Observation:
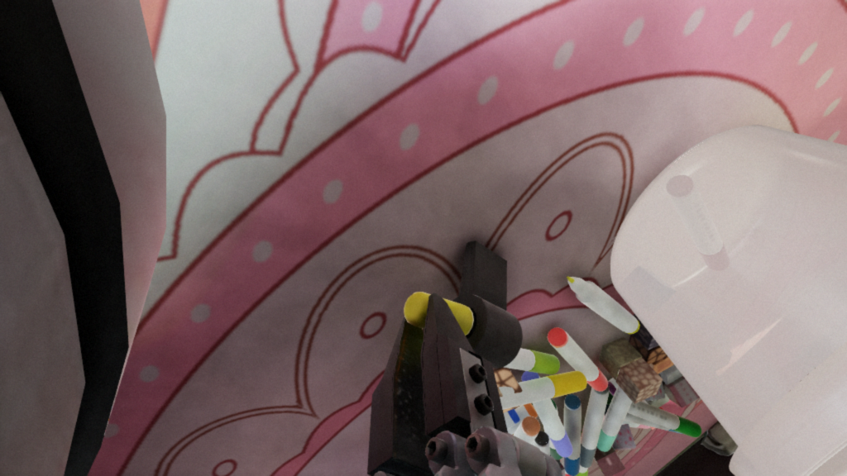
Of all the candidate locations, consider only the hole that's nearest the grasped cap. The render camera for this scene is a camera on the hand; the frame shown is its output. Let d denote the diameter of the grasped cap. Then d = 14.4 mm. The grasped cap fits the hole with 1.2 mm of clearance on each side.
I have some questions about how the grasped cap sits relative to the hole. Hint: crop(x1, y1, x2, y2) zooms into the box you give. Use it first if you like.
crop(380, 260, 510, 390)
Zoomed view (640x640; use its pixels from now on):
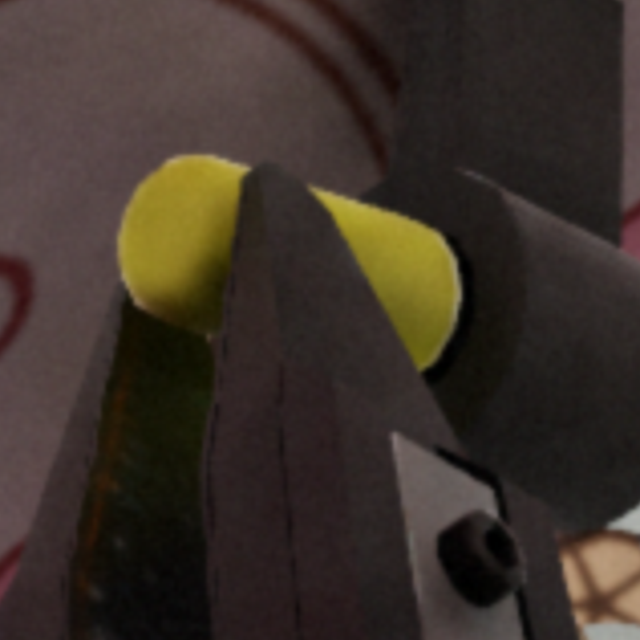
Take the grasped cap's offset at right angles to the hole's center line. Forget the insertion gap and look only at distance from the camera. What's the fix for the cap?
Move it away from the camera.
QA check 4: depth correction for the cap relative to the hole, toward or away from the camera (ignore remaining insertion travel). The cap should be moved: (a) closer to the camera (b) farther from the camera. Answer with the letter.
b
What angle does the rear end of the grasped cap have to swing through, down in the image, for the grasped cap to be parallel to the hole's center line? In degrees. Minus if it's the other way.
-4.9
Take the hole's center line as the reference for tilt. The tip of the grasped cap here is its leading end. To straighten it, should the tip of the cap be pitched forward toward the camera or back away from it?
The tip should be pitched forward toward the camera.
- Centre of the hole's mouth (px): (404, 311)
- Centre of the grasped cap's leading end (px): (398, 300)
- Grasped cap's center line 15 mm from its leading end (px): (283, 266)
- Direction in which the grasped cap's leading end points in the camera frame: [0.71, 0.32, 0.63]
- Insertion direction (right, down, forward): [0.70, 0.41, 0.59]
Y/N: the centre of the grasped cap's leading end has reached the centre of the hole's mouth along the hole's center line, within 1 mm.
No
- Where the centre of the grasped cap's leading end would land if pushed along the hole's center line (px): (439, 318)
